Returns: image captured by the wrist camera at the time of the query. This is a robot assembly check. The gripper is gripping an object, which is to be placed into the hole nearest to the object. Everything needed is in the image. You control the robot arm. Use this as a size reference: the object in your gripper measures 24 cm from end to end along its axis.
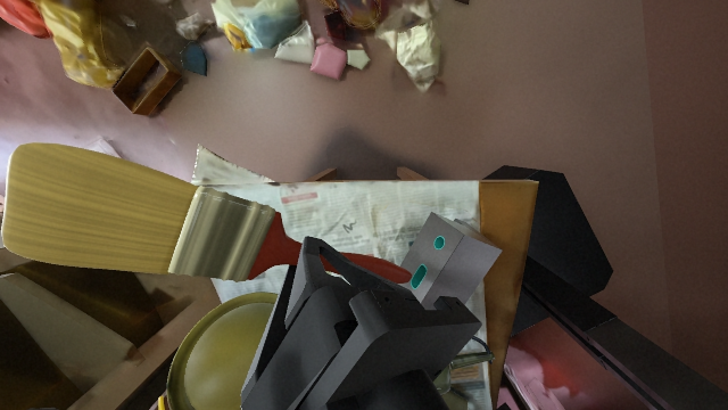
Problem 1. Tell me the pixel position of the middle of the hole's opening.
(418, 276)

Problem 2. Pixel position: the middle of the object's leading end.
(410, 277)

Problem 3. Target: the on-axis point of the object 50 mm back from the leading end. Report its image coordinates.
(370, 269)

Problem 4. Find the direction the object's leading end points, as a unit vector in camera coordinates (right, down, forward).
[0.81, 0.32, 0.50]

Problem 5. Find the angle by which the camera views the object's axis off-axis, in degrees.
43.4 degrees

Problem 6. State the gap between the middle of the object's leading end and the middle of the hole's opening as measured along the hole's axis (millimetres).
7.9 mm

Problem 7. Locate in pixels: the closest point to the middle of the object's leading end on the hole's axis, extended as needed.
(412, 274)

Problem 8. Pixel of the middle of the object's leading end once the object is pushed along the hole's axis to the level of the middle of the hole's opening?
(416, 279)

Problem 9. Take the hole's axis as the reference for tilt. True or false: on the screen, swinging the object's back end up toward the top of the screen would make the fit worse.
False

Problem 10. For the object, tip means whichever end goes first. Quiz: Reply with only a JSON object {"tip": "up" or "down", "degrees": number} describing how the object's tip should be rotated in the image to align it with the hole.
{"tip": "down", "degrees": 1.6}

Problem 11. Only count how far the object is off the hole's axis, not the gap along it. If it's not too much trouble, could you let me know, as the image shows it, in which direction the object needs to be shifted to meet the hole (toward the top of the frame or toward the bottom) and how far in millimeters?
Toward the top of the frame, 3.1 mm

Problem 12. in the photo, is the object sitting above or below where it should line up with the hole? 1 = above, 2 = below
2

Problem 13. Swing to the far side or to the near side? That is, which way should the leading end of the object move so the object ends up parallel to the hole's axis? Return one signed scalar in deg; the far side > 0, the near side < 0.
-7.1
